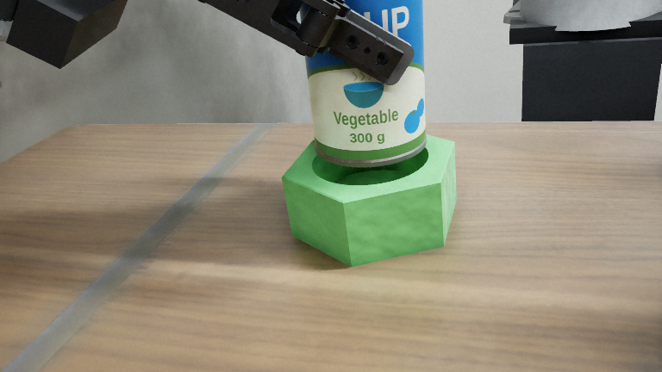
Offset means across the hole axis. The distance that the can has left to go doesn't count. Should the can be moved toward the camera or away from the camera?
toward the camera

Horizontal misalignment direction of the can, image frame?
right

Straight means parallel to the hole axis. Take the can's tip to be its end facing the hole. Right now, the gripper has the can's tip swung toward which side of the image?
Left
